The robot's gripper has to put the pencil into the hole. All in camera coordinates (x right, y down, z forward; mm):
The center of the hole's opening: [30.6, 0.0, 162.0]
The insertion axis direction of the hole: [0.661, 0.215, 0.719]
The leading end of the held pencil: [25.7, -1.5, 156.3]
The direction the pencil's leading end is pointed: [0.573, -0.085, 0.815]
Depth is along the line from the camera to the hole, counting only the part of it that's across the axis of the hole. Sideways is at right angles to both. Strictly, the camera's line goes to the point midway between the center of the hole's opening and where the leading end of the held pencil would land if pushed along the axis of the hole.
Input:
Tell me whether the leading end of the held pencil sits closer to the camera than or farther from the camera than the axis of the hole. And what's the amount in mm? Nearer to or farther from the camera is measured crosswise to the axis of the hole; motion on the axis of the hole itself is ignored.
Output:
0 mm

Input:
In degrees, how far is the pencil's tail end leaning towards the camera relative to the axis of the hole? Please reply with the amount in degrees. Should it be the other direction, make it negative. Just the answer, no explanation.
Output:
+13.1

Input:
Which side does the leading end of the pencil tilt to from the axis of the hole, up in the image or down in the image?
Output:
Up
